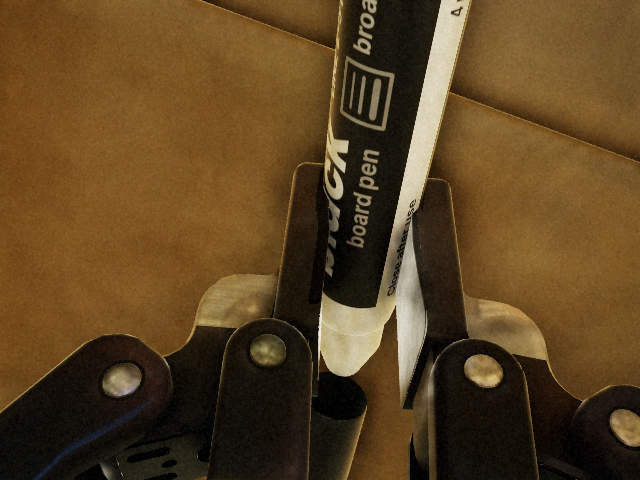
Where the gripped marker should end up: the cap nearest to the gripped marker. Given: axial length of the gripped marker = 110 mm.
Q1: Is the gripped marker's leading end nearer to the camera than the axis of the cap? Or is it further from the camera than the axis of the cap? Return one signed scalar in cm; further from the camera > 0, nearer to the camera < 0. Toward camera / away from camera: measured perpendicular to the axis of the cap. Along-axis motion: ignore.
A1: 0.45

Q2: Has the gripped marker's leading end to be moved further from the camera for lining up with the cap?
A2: no

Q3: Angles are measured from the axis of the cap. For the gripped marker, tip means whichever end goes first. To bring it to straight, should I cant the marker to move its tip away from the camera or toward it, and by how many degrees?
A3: Tip toward the camera, 14°

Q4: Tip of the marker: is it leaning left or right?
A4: Right.

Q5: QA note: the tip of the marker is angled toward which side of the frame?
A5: Right
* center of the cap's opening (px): x=335, y=396
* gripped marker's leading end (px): x=343, y=361
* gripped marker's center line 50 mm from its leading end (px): x=372, y=191
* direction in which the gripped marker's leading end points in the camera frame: [-0.08, 0.72, 0.68]
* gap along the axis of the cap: 0.65 cm
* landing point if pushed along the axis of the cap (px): x=335, y=382
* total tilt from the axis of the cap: 15 degrees
